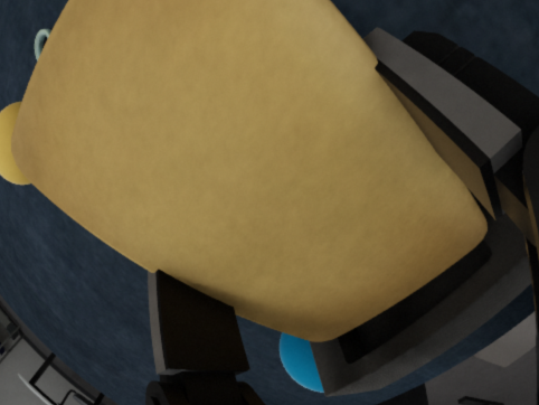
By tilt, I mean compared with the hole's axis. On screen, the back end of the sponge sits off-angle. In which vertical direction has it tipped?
Up

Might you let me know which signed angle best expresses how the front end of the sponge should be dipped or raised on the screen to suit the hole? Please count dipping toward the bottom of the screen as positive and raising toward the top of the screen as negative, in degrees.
-12°

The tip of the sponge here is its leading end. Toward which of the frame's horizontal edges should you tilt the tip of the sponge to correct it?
Toward the top edge

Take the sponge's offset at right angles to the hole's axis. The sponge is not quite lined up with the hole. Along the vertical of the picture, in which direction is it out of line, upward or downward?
Upward

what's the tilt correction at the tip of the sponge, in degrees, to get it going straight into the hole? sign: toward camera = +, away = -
+4°

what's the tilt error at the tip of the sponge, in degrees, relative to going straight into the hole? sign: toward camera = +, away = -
-4°

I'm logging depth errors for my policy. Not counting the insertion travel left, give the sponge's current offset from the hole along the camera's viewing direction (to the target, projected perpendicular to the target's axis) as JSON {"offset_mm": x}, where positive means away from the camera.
{"offset_mm": -1.6}

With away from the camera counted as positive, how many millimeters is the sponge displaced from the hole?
-1.6 mm
